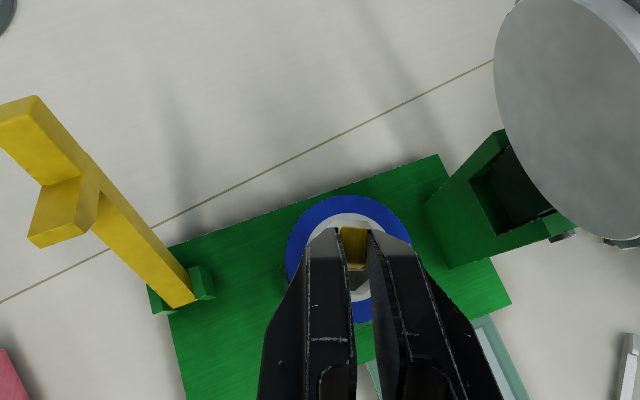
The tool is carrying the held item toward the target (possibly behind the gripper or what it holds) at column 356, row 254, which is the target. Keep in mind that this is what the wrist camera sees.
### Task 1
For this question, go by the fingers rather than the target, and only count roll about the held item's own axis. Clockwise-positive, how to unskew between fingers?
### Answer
-7°
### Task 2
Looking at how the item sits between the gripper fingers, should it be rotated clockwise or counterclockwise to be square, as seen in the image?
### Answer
Counterclockwise
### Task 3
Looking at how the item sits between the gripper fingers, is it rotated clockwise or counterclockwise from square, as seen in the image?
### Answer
Clockwise
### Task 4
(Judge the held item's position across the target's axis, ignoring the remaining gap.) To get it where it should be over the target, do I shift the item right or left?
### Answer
right
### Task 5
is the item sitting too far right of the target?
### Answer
no
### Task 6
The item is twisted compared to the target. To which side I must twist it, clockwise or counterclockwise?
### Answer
Counterclockwise
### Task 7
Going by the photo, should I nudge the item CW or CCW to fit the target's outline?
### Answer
Nudge it 6° CCW.
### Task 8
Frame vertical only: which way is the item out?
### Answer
Toward the bottom
